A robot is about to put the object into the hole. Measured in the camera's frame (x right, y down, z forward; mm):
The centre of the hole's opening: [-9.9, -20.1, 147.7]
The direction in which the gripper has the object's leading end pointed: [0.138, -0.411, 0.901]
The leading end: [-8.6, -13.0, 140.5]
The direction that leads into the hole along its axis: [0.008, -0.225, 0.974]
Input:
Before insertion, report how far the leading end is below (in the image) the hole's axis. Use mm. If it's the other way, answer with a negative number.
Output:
5.3

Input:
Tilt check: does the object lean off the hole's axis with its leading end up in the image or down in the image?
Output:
Up

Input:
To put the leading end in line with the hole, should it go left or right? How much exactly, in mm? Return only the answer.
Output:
Left, 1.4 mm

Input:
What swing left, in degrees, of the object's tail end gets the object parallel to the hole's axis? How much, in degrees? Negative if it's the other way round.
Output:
-7.5
